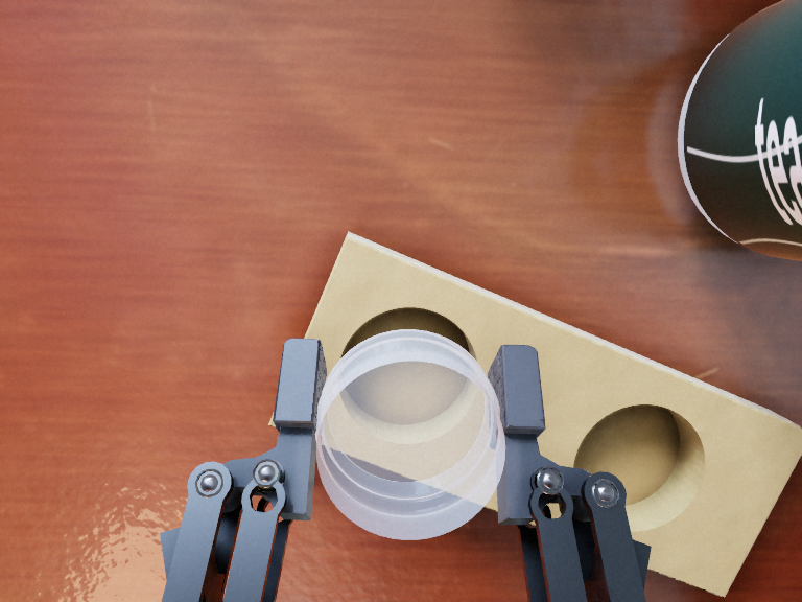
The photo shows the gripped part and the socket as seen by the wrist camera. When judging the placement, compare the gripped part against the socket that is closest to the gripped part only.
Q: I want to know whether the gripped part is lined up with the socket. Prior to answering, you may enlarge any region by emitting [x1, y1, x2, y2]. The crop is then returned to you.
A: [210, 260, 500, 550]
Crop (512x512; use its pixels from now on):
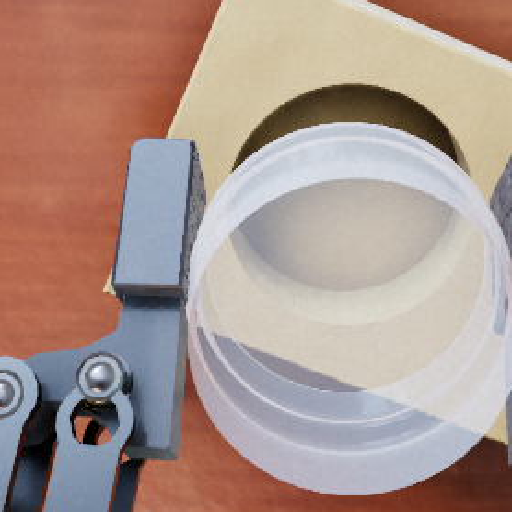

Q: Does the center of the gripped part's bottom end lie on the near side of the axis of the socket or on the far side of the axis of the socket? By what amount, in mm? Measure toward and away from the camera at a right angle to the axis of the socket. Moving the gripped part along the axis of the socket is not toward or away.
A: 3 mm to the near side

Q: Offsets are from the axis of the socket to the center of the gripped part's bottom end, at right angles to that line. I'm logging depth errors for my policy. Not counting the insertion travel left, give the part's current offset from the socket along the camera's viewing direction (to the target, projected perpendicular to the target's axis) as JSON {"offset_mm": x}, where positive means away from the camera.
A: {"offset_mm": -3}

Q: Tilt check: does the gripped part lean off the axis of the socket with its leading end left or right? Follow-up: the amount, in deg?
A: 2° right
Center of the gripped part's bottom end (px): (346, 260)
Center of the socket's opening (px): (350, 206)
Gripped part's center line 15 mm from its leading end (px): (351, 306)
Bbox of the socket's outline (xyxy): [225, 83, 474, 325]
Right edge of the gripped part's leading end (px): (484, 231)
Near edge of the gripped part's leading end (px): (317, 125)
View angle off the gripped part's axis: 19°
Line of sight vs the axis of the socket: 17°
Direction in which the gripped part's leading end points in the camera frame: [-0.03, -0.17, 0.99]
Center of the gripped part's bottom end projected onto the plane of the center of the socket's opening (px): (332, 187)
